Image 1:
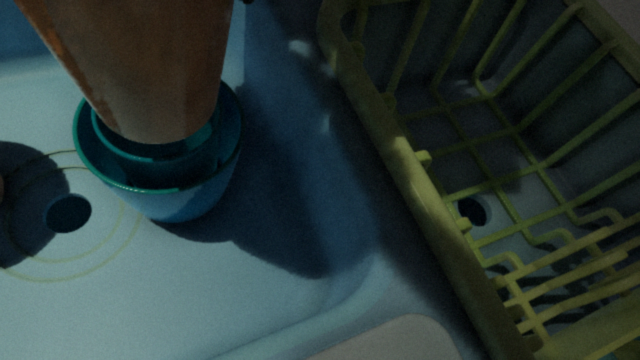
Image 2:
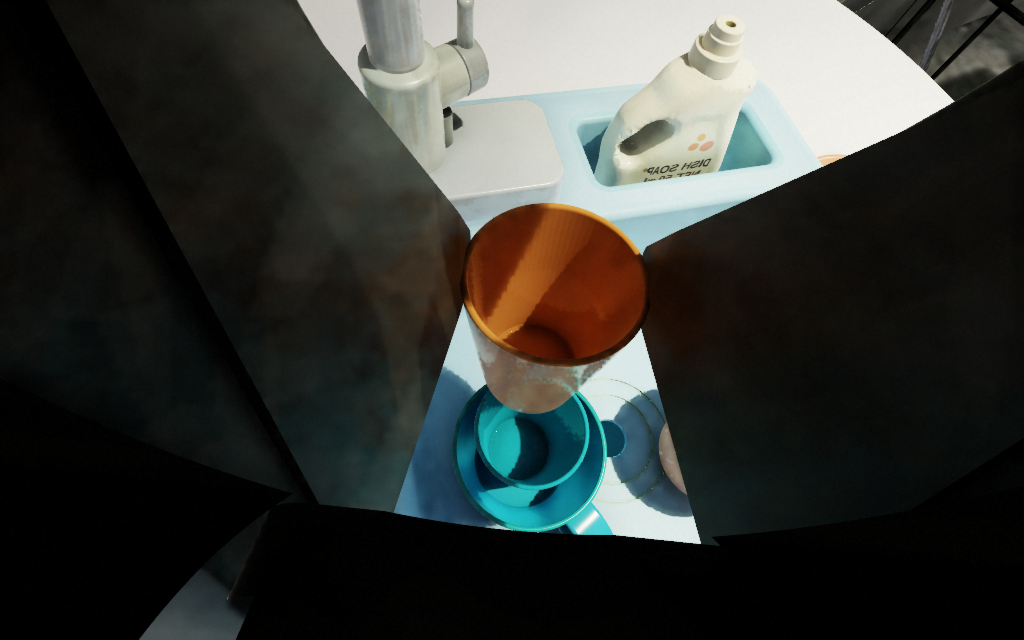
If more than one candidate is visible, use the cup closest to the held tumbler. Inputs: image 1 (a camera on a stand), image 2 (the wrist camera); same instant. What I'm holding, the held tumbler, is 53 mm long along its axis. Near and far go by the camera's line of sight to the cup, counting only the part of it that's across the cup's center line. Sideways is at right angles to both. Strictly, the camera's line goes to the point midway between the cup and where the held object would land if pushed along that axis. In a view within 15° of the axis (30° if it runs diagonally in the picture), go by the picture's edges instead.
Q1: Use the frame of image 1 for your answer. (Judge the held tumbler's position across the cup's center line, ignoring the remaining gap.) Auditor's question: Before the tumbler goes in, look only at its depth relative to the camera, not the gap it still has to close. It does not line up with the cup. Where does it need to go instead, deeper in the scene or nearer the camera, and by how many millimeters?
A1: Deeper in the scene, 15 mm

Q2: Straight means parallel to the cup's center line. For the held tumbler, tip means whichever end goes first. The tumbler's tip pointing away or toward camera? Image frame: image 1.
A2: away

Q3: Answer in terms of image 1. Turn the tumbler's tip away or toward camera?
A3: toward
